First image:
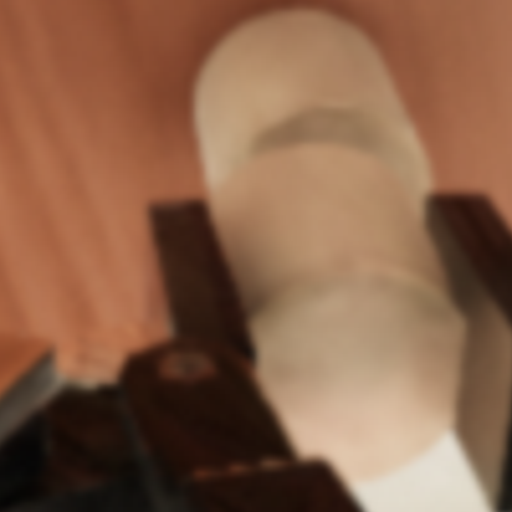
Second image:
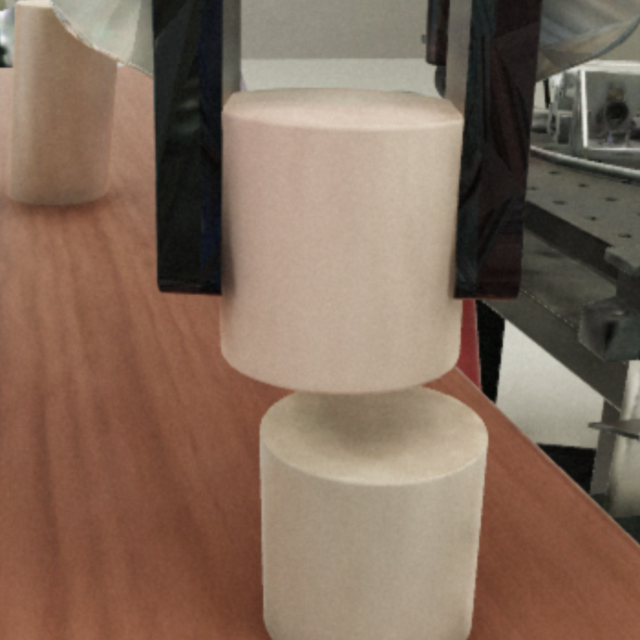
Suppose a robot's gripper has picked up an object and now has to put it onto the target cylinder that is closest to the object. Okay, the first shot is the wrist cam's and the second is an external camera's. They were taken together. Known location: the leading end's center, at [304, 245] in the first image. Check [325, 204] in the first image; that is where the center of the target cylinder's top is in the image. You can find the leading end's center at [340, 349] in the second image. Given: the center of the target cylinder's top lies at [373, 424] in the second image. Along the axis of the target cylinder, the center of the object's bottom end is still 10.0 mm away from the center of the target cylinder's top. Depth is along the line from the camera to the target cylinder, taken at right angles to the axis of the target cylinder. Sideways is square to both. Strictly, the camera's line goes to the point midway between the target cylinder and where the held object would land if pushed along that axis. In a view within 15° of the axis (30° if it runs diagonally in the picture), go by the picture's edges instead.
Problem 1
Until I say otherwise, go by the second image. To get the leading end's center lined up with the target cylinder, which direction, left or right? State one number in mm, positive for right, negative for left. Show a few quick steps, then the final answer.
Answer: Leading end at [340, 349], target cylinder at [373, 424]
Gap along the axis ≈ 10.0 mm
Pushed straight on, it lands at [338, 422]
Its miss has a component of 35.4 px left
Scale that way ≈ 7.91 px/mm
Offset = 35.4 / 7.91 = 4.5 mm
Answer: 4.5
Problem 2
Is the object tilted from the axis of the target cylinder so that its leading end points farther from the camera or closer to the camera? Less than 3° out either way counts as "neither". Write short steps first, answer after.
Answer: Leading end at [340, 349]
20 mm back along its center line: [345, 186]
If it were straight, that would be at [345, 188]
The difference has a component of 1.3 px farther from the camera
At about 2.15 px/mm, that's 1.3 / 2.15 = 0.6 mm
Its tail end leans asin(0.6 / 20) = 2° that way, so its leading end points closer to the camera
Answer: neither
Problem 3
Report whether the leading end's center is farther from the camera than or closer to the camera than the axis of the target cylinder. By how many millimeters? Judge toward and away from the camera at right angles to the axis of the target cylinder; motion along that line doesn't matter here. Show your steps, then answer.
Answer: The second image: leading end at [340, 349], target cylinder at [373, 424]
The first image: leading end at [304, 245], target cylinder at [325, 204]
Let g be the gap along the axis, d the offset away from the second image's camera, and s the offset to the right in the second image
s ≈ -4.5 mm
In the second image it looks 9.0 mm out along the axis: 0.89 g + 0.45 d + 0.01 s = 9.0
In the first image it looks 4.0 mm out along the axis: 0.55 g - 0.77 d + 0.31 s = 4.0
Solving: g = 10.1 mm, d = 0.2 mm
Answer: 0.2 mm farther
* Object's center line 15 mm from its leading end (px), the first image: [327, 313]
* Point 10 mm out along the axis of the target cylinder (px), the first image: [340, 246]
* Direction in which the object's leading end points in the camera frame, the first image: [-0.04, -0.48, 0.87]
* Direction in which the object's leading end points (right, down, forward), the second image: [-0.03, 0.92, 0.40]
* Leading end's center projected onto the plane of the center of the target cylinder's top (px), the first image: [291, 203]
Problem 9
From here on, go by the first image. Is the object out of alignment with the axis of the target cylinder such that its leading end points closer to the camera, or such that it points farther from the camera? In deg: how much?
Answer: 2° farther
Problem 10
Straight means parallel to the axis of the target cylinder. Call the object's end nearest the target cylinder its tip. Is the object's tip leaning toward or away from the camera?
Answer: It's leaning away from the camera.
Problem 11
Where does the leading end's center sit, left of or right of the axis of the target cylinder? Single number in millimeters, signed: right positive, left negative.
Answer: -4.1
